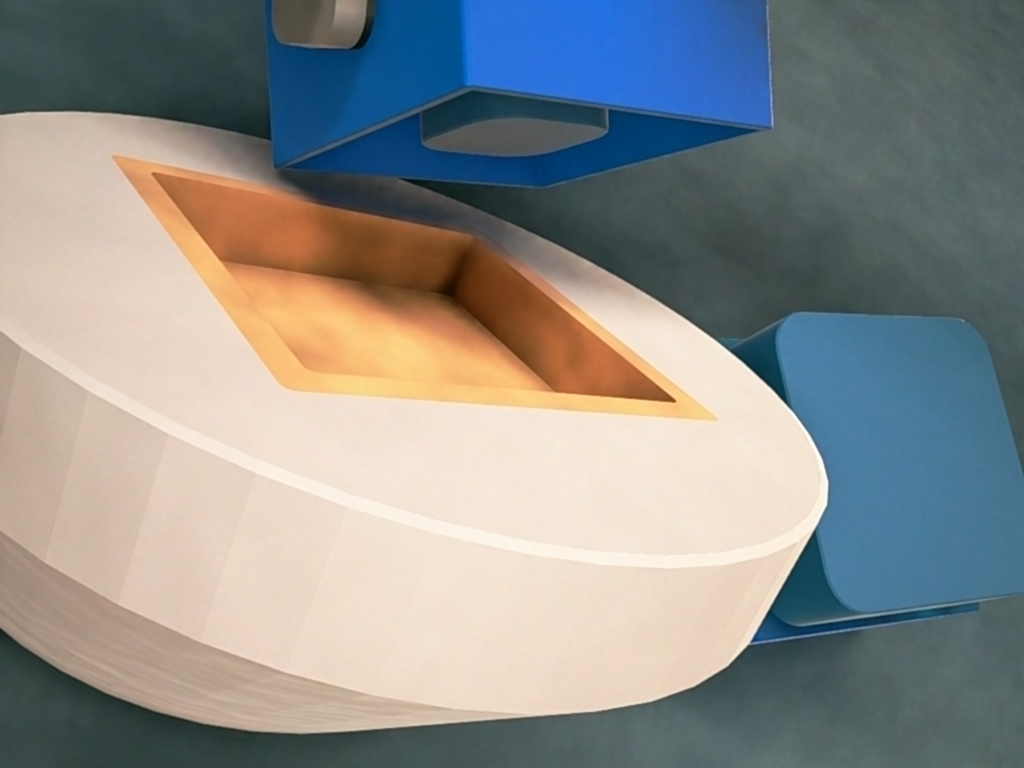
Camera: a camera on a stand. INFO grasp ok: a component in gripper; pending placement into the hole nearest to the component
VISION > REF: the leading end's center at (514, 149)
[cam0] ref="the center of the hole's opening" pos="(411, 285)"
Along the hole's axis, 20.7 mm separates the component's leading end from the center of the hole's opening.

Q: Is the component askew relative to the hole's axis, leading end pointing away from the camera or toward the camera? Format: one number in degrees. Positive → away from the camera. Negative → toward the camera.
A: -22

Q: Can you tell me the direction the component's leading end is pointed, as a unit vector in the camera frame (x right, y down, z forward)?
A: [0.05, 1.00, 0.02]

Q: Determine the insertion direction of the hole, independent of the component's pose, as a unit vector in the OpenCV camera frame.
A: [-0.36, 0.86, 0.35]

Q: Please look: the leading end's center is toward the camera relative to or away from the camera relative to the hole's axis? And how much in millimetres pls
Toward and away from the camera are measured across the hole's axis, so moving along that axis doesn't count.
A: Away, 28.4 mm

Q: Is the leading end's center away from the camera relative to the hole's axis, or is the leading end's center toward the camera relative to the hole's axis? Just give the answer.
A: Away

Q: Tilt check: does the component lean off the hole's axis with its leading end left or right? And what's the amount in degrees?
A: Right, 24°

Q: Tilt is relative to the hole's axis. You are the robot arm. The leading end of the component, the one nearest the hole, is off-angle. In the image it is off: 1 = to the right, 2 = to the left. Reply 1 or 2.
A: 1

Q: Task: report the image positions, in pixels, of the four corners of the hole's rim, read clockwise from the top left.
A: (148, 170), (473, 235), (680, 403), (306, 371)

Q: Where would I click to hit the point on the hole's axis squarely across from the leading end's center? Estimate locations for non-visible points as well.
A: (458, 159)

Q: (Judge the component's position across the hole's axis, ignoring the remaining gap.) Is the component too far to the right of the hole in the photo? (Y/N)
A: Y

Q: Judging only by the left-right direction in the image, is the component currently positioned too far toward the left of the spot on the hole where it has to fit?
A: No

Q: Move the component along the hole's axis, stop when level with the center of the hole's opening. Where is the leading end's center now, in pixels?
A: (472, 258)
